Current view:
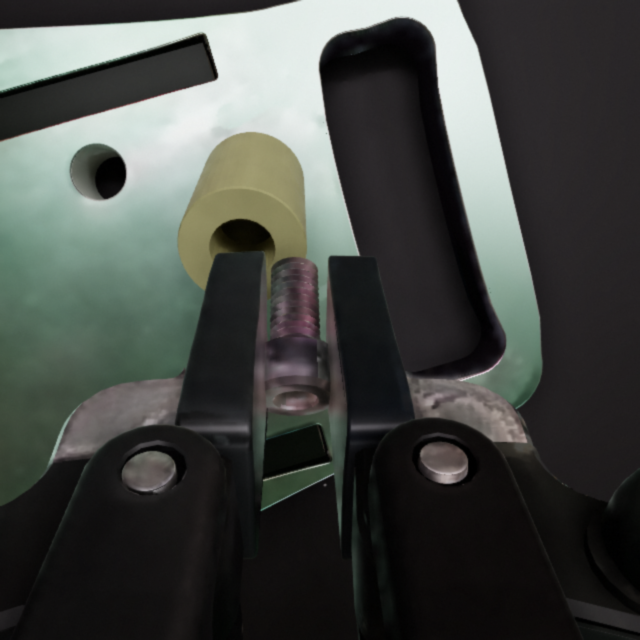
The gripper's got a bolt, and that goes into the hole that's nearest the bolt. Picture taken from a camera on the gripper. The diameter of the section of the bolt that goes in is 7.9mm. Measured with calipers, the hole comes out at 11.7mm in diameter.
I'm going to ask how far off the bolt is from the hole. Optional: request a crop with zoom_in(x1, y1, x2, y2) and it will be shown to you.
zoom_in(120, 140, 390, 410)
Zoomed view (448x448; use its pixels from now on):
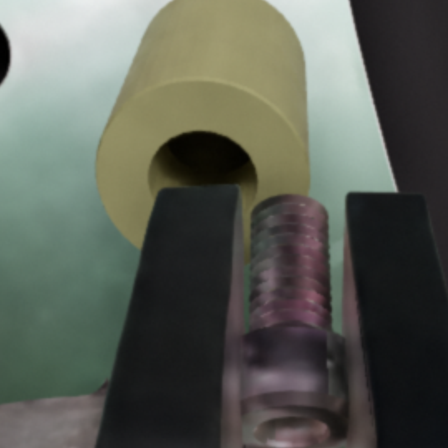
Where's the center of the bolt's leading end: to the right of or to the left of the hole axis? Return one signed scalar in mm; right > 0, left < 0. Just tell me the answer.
9.3
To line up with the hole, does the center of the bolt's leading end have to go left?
Yes
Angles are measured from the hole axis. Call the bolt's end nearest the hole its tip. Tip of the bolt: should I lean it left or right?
Right.
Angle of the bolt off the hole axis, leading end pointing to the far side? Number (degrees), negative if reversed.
-25
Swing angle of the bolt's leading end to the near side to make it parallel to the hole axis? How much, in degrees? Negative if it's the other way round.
-25
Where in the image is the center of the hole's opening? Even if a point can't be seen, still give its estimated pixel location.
[203, 181]
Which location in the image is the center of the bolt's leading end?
[289, 218]
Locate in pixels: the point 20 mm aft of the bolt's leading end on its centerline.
[291, 396]
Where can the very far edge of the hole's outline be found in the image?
[200, 229]
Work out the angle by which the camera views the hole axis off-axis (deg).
27°
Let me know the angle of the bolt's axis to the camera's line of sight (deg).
53°
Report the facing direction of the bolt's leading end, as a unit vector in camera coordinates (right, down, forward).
[-0.03, -0.85, 0.53]
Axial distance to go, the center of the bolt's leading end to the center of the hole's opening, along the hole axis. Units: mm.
8.0 mm
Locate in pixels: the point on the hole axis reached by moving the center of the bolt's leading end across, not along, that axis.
[197, 216]
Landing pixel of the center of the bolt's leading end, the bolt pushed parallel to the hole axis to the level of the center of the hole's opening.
[289, 183]
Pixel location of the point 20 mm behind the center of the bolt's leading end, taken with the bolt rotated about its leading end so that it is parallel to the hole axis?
[289, 332]
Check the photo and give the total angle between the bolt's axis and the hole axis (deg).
25°
